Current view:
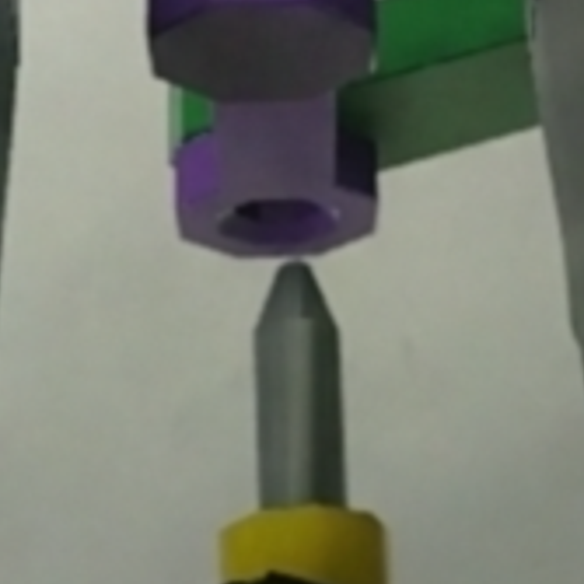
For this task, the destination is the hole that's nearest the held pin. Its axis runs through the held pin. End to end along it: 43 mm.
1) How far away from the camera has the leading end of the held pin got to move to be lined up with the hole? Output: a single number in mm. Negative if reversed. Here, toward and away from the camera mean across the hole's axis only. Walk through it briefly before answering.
Leading end at (294,263), hole at (277,221)
Gap along the axis ≈ 5.4 mm
Pushed straight in, it lands at (291,204)
Its miss has a component of 16.1 px towards the camera
Scale that way ≈ 4.38 px/mm
Offset = 16.1 / 4.38 = 3.7 mm
Answer: +3.7
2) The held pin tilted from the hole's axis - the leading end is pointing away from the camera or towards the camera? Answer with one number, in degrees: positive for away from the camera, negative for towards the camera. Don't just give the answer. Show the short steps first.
Leading end at (294,263)
20 mm back along its center line: (303,501)
If it were straight, that would be at (303,500)
The difference has a component of 1.4 px away from the camera
At about 3.52 px/mm, that's 1.4 / 3.52 = 0.4 mm
Its back end leans asin(0.4 / 20) = 1° that way, so its leading end points towards the camera
Answer: -1
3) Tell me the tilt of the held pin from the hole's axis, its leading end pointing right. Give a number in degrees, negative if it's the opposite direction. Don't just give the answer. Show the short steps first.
Leading end at (294,263)
20 mm back along its center line: (303,501)
If it were straight, that would be at (303,500)
The difference has a component of 0.3 px left
At about 12.3 px/mm, that's 0.3 / 12.3 = 0.0 mm
Its back end leans asin(0.0 / 20) = 0° that way
Answer: 0
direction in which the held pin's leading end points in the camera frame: [-0.05, -0.83, 0.55]
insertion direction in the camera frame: [-0.05, -0.82, 0.57]
